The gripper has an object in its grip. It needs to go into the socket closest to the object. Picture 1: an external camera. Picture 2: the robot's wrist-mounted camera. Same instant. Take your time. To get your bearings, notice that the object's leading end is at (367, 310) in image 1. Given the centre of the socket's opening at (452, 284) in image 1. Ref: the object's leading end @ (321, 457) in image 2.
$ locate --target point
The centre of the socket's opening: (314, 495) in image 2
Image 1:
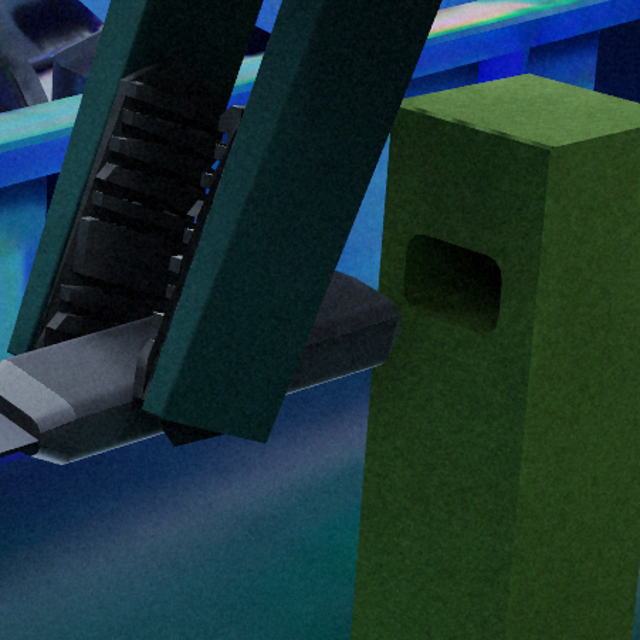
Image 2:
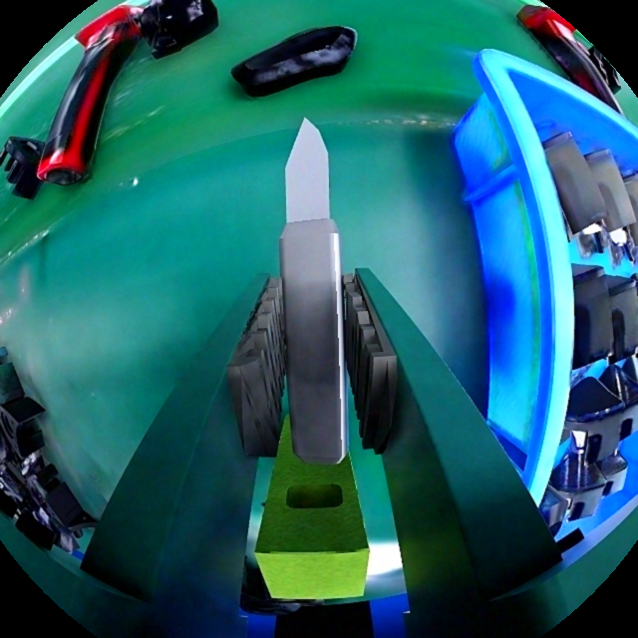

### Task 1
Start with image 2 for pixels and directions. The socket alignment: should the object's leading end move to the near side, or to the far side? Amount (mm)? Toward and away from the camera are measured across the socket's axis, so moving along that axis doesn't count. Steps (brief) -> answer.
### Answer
Image 2: leading end at (321, 457), socket at (314, 495)
Image 1: leading end at (367, 310), socket at (452, 284)
Let g be the gap along the axis, d the offset away from image 2's camera, and s the offset to the right in image 2
s ≈ 3.3 mm
In image 2 it looks 13.4 mm out along the axis: 0.73 g + 0.69 d - 0.02 s = 13.4
In image 1 it looks 0.5 mm across the axis (down is positive): 0.91 d - 0.42 s = 0.5
Solving: g = 16.5 mm, d = 2.1 mm
Final answer: 2.1 mm to the near side
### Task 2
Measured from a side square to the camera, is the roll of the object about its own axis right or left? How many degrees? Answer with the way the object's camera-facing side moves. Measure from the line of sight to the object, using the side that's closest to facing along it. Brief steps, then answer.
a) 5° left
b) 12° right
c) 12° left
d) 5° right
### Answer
Across its leading end, its midline runs from (299, 455) to (344, 458)
Square to the camera, that would run from (298, 458) to (344, 455)
So it's rolled about 12° left
Final answer: c
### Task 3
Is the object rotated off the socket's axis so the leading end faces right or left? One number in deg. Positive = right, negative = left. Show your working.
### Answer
Leading end at (321, 457)
50 mm back along its center line: (313, 309)
If it were straight, that would be at (314, 309)
The difference has a component of 0.7 px left
At about 3.43 px/mm, that's 0.7 / 3.43 = 0.2 mm
Its tail end leans asin(0.2 / 50) = 0° that way
Final answer: 0
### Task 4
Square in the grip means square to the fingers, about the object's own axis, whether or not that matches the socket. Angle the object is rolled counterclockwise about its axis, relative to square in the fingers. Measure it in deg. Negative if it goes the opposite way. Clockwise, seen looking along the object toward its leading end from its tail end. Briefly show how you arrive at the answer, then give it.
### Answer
Across its leading end, its midline runs from (299, 455) to (344, 458)
Square in the fingers, that would run from (298, 458) to (344, 456)
So it's rolled about 10° clockwise
Final answer: -10
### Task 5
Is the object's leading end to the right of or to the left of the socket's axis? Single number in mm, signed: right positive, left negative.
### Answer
+3.3
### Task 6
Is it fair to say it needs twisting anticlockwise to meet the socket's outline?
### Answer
Yes
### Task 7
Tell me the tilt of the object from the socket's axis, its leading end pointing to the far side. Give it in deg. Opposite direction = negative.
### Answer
-1
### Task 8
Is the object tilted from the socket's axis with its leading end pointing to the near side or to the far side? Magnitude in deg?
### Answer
1° to the near side
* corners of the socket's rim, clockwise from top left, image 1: (408, 229), (503, 260), (496, 339), (401, 306)
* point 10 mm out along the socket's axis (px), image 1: (411, 295)
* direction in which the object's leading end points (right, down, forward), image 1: [0.69, -0.17, 0.70]
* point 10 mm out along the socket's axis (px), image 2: (312, 475)
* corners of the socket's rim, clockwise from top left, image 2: (288, 485), (340, 483), (344, 506), (284, 508)
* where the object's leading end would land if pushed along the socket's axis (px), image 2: (323, 491)
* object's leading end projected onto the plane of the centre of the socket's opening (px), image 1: (435, 291)
